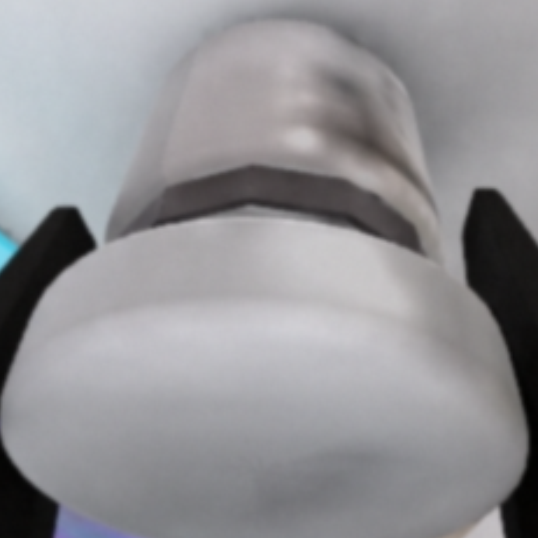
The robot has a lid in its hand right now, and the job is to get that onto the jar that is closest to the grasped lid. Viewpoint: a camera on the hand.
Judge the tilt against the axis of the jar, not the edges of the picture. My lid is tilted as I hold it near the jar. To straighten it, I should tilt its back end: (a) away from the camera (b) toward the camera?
b

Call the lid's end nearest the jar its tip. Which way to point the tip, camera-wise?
Away from the camera.

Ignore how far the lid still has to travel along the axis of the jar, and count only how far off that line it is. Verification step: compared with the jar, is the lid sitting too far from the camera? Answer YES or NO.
NO
